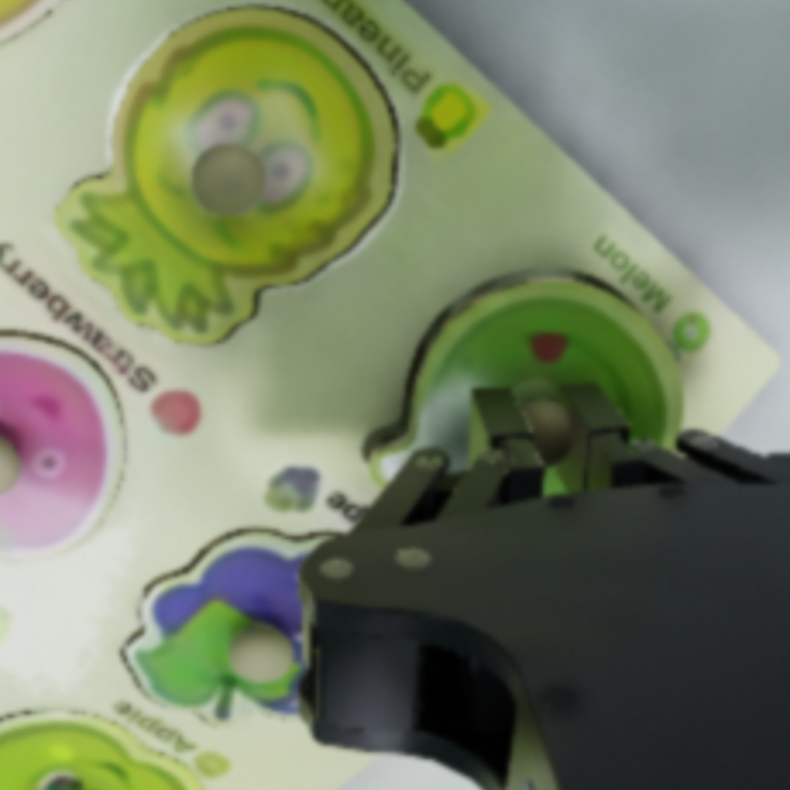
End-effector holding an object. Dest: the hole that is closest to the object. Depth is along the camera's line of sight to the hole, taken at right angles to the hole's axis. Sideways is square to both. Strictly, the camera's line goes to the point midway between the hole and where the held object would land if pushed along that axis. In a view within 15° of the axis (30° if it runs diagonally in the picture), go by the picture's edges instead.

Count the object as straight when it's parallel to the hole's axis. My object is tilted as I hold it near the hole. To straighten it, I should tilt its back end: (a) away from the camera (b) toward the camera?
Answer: a
